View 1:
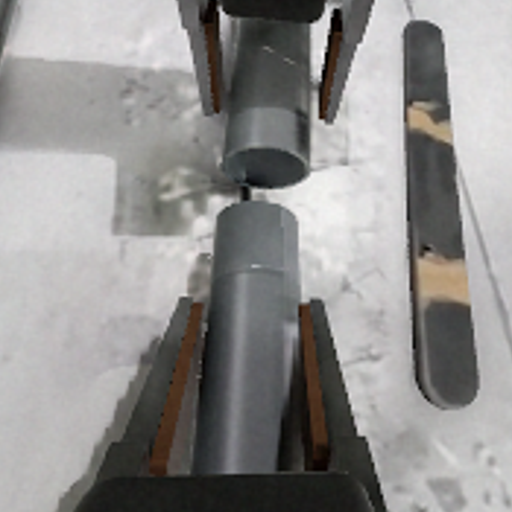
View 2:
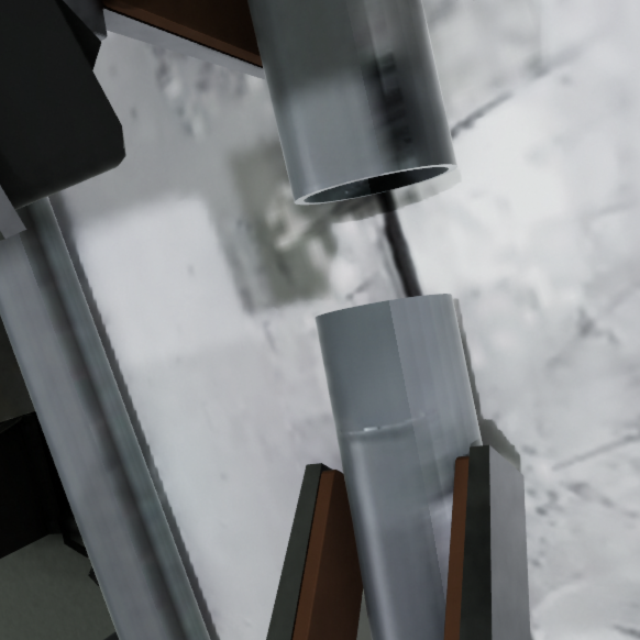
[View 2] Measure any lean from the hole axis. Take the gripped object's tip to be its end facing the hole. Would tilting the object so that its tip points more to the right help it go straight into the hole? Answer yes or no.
no
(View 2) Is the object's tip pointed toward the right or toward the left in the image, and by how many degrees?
Toward the right, 3.6°
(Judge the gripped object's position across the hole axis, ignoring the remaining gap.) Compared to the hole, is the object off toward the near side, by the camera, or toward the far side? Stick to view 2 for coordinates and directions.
Toward the near side, 3.6 mm.
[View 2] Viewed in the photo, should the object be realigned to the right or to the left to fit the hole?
Right
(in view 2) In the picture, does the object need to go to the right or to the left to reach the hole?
It needs to go to the right.
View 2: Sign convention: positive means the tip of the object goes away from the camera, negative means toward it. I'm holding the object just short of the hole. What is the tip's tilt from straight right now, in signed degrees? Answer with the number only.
8.4
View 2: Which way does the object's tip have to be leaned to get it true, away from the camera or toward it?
Toward
